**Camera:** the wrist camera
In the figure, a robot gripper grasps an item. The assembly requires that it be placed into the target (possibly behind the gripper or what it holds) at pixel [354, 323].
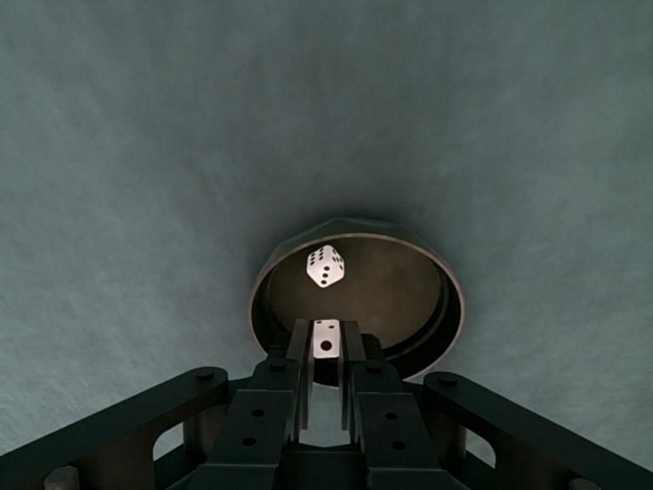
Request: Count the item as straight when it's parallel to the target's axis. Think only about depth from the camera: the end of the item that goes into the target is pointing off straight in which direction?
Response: Away from the camera
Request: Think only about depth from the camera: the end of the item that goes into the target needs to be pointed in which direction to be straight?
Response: Toward the camera
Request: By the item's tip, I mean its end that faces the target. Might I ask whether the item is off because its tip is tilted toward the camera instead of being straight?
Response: No
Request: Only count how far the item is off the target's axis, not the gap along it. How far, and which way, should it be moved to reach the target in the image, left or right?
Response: 10.8 mm right
